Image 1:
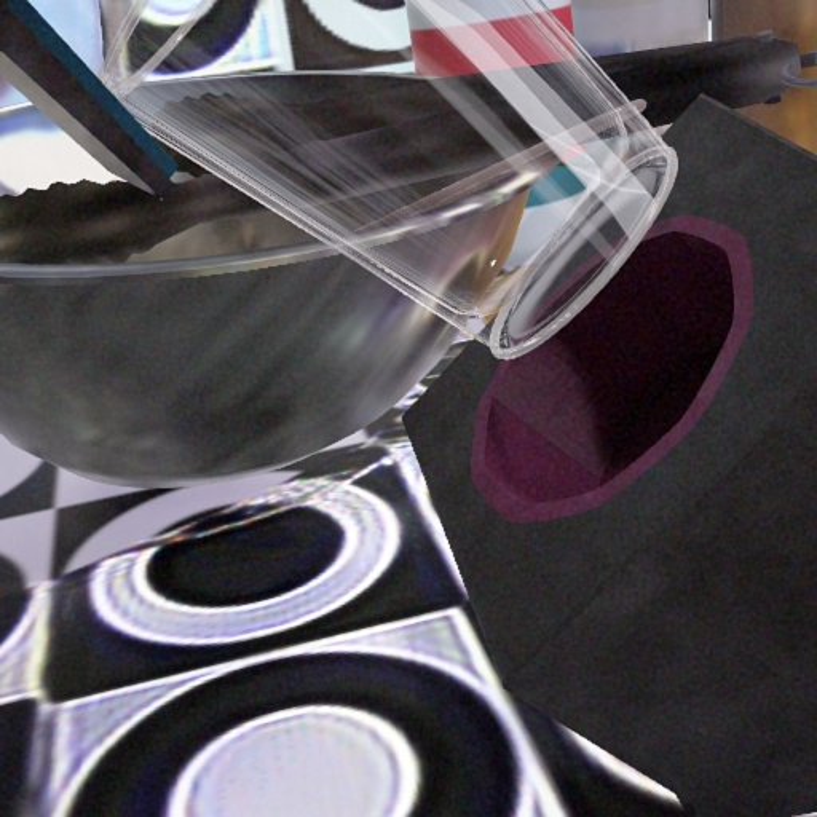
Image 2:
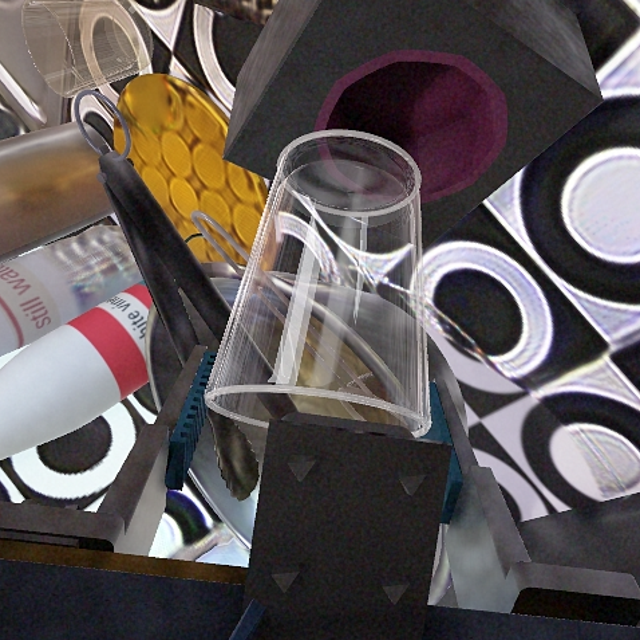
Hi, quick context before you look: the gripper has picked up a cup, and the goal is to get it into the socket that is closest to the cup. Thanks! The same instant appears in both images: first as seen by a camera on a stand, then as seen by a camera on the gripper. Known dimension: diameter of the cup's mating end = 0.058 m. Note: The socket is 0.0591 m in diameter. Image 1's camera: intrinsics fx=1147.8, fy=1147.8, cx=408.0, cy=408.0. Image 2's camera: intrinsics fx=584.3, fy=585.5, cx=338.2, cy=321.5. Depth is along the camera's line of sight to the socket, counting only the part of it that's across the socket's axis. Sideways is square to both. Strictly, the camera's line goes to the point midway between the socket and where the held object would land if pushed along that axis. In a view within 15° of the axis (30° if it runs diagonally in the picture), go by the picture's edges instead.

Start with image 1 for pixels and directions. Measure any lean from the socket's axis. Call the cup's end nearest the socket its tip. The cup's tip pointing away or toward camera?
toward
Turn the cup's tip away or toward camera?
away
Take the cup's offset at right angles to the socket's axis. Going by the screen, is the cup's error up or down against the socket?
The error is up on the screen.
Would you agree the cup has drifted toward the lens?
No
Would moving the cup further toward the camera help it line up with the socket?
Yes
